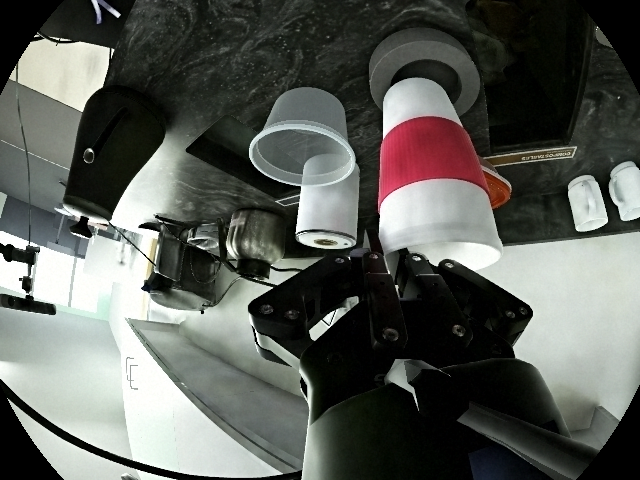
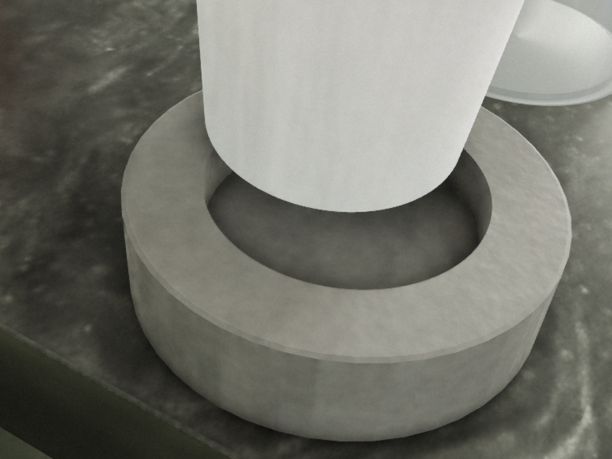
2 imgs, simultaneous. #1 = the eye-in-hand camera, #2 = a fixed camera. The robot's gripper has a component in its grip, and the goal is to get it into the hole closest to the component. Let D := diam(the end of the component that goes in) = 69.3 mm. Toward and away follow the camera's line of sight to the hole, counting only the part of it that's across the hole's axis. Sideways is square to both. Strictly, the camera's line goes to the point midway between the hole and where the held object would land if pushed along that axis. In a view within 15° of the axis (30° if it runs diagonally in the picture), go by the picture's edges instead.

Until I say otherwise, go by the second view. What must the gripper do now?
Tilt the component's back end 2.3 deg left and 3.2 deg away from the camera, pivoting on its leading end. Move the component 5.4 mm right and 19.6 mm toward the camera. Then slide it straight in.
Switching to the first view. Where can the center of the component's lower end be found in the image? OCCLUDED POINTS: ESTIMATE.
(416, 104)
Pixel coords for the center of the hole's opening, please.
(426, 89)
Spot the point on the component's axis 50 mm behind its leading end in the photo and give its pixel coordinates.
(424, 139)
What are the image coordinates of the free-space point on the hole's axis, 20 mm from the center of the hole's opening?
(430, 102)
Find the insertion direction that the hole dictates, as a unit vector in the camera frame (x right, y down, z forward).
[0.09, -0.96, 0.26]
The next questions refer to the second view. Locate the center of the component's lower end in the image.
(334, 122)
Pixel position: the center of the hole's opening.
(347, 183)
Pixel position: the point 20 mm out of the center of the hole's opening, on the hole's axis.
(356, 117)
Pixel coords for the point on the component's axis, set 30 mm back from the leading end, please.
(350, 23)
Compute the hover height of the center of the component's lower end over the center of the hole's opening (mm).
3.9 mm
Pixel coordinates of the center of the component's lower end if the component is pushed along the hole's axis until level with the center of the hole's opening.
(332, 134)
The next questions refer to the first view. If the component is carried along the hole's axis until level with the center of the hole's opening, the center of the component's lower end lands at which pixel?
(415, 101)
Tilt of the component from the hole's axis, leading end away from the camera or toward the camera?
Away
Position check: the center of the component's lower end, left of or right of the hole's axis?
Left
